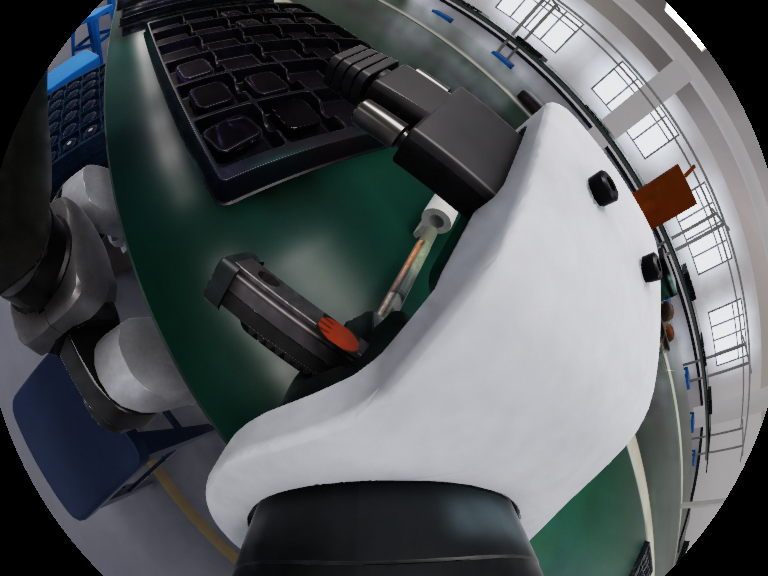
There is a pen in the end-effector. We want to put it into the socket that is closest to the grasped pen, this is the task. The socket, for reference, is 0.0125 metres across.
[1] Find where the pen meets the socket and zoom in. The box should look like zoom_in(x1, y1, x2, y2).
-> zoom_in(390, 180, 490, 280)
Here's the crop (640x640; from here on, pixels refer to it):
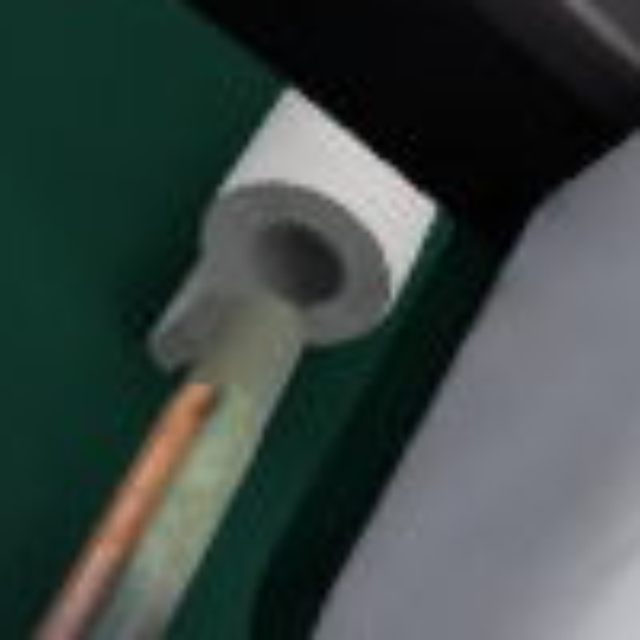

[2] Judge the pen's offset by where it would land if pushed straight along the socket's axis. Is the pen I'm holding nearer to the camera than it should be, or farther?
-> It's nearer than it should be.

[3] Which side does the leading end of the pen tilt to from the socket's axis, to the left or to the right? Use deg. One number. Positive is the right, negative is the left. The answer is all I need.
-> -1.1

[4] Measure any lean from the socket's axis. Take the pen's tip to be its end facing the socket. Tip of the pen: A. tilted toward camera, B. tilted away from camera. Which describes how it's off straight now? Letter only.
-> B
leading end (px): (266, 322)
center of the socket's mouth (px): (295, 264)
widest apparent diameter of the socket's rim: 103 px
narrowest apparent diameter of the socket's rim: 74 px
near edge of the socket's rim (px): (314, 231)
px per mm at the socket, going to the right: 8.2
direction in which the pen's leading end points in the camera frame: [0.43, -0.72, 0.54]
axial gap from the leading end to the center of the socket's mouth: 18 mm
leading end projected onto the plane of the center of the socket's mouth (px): (319, 228)
